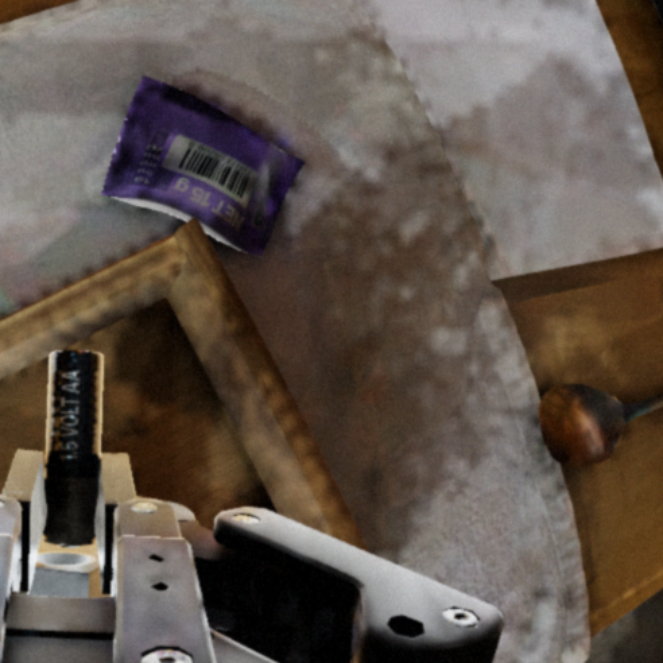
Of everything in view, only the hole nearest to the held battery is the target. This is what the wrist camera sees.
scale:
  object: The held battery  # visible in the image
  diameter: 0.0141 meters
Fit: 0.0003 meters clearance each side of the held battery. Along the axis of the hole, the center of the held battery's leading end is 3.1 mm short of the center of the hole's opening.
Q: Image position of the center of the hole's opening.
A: (61, 558)
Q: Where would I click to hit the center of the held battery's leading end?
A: (69, 546)
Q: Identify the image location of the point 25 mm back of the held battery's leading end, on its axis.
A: (73, 450)
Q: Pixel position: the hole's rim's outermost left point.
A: (32, 557)
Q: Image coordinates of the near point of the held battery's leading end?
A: (70, 550)
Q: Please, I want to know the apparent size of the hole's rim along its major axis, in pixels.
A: 57
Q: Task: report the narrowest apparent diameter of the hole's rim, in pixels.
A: 12
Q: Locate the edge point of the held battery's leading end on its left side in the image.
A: (43, 545)
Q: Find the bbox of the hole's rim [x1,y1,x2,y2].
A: [32, 552, 90, 564]
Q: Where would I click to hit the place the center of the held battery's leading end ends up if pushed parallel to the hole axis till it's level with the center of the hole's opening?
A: (69, 558)
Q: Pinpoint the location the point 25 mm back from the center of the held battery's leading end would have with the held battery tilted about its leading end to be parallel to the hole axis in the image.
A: (71, 451)
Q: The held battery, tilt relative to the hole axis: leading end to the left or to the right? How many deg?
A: 1° left
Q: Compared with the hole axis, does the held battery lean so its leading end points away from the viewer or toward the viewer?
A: Toward
